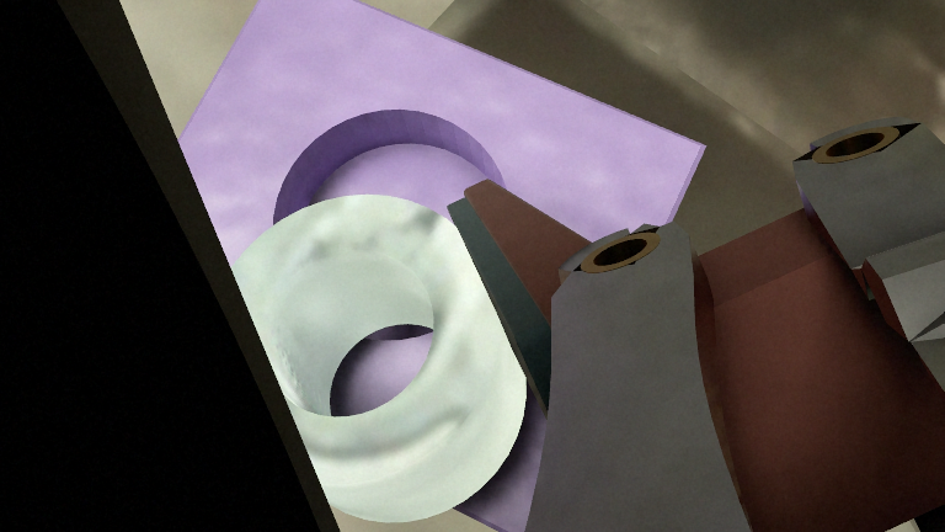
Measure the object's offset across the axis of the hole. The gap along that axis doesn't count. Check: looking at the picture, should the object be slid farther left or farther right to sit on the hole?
Farther left
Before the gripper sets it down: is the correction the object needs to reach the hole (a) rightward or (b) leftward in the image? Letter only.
b
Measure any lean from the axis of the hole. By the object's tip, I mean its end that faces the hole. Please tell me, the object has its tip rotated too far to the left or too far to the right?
Too far to the right.
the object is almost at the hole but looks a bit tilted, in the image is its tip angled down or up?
its tip is angled down.
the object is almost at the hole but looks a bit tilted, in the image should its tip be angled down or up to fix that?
its tip should be angled up.
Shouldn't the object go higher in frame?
Yes
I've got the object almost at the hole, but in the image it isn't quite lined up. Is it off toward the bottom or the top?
bottom
